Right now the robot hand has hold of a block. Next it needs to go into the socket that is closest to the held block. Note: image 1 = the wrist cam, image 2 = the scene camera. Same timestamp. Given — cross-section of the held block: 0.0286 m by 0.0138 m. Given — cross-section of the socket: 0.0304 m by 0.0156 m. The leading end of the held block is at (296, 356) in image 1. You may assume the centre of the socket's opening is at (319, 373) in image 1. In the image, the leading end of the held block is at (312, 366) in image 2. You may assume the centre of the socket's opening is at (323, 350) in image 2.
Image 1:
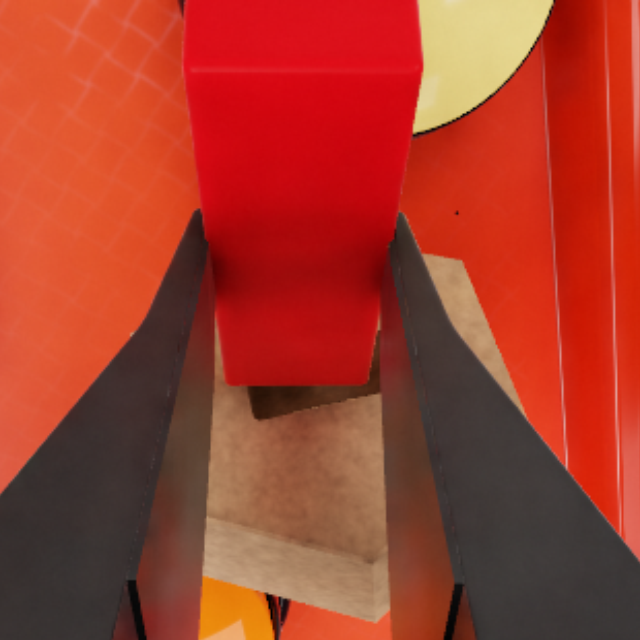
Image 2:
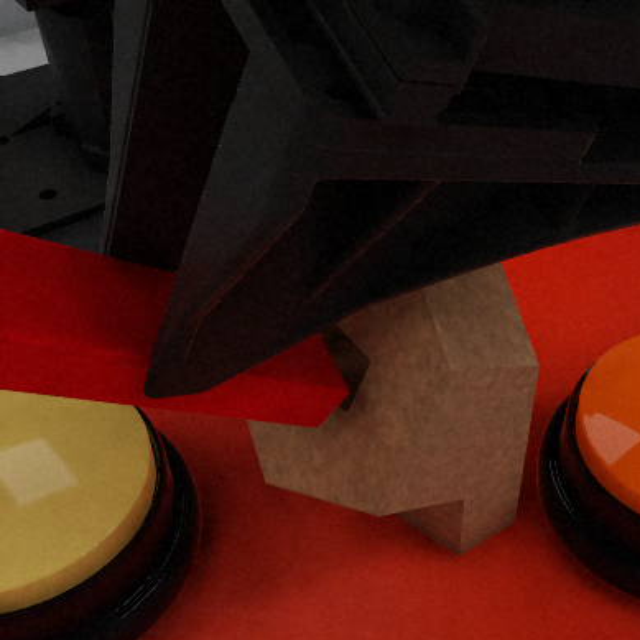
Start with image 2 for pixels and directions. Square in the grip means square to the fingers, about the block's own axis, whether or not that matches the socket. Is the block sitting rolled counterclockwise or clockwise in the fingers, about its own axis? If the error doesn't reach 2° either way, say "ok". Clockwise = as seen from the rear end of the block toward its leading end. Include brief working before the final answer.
Across its leading end, its midline runs from (295, 385) to (329, 347)
Square in the fingers, that would run from (295, 384) to (329, 347)
So it's rolled about 1° counterclockwise
So: ok
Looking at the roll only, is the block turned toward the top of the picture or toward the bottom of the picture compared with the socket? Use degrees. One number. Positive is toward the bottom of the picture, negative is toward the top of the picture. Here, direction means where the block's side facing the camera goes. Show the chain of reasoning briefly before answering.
Across its leading end, its midline runs from (295, 385) to (329, 347)
Matched to the socket, that would run from (297, 389) to (326, 343)
So it's rolled about 12° toward the bottom of the picture
So: +12
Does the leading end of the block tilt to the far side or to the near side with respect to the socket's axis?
Far side
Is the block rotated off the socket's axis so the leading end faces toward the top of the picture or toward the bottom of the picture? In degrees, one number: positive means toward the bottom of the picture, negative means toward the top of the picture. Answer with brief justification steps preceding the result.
Leading end at (312, 366)
50 mm back along its center line: (122, 330)
If it were straight, that would be at (113, 374)
The difference has a component of 43.7 px toward the top of the picture
At about 5.07 px/mm, that's 43.7 / 5.07 = 8.6 mm
Its rear end leans asin(8.6 / 50) = 10° that way, so its leading end points toward the bottom of the picture
So: +10
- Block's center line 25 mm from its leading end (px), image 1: (297, 294)
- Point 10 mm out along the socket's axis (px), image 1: (316, 345)
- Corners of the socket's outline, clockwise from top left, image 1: (240, 360), (381, 328), (401, 388), (254, 422)
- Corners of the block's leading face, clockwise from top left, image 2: (306, 304), (353, 392), (318, 430), (273, 342)
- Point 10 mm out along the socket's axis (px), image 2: (290, 351)
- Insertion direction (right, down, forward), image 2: [0.62, -0.06, 0.78]
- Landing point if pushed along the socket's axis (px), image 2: (330, 365)
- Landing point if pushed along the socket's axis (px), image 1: (298, 372)
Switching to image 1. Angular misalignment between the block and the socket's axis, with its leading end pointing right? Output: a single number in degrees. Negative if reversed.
-4
